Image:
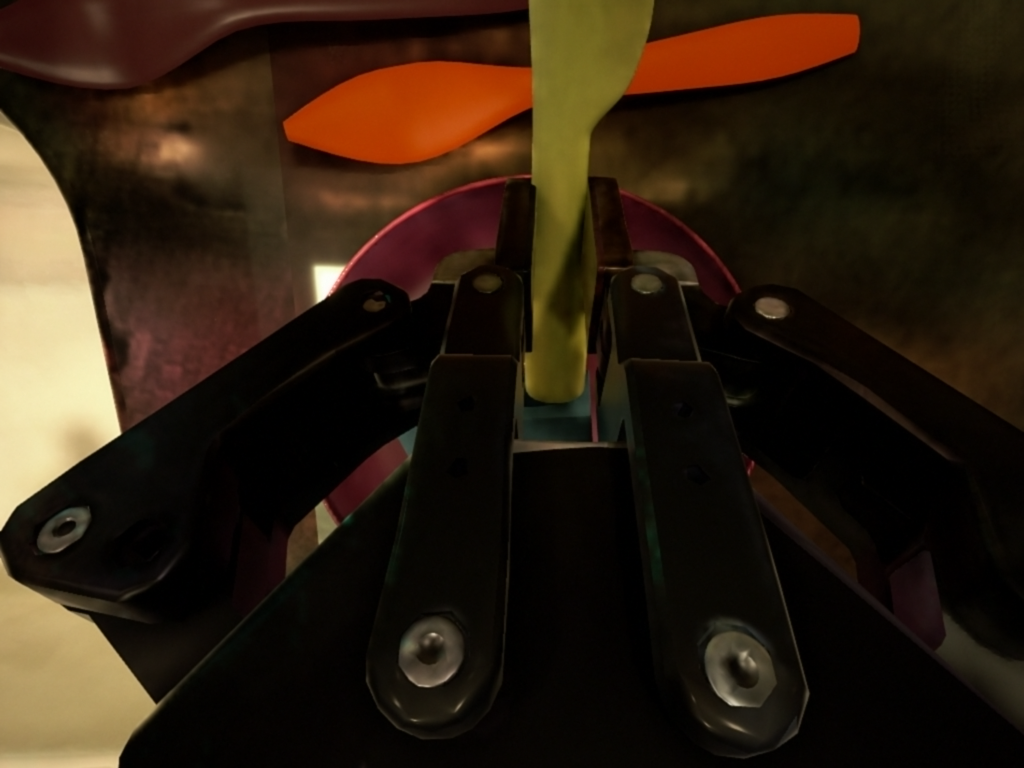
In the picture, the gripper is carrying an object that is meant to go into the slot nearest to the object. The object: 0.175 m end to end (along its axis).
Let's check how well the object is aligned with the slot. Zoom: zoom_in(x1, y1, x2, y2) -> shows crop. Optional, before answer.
zoom_in(390, 230, 670, 510)
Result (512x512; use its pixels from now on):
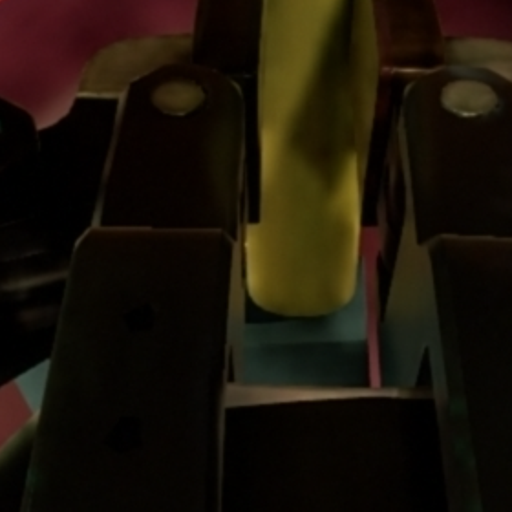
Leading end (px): [300, 310]
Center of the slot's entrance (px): [267, 304]
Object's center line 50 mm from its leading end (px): [305, 116]
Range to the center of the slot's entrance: 18.0 cm
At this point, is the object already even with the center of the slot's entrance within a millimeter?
Yes
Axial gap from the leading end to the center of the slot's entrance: 0.7 mm
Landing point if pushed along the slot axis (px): [301, 312]
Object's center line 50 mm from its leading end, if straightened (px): [271, 104]
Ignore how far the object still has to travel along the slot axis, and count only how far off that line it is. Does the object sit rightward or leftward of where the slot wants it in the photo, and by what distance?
Rightward, 6.3 mm
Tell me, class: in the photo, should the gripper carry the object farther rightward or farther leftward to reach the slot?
It should carry it farther leftward.
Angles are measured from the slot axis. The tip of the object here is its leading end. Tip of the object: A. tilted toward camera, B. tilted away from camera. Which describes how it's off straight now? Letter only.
B
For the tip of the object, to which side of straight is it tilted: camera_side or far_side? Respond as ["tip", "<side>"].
["tip", "far_side"]
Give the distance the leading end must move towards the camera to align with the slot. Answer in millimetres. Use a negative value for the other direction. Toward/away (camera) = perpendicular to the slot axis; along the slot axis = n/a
-3.6
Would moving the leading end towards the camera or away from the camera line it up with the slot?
Away
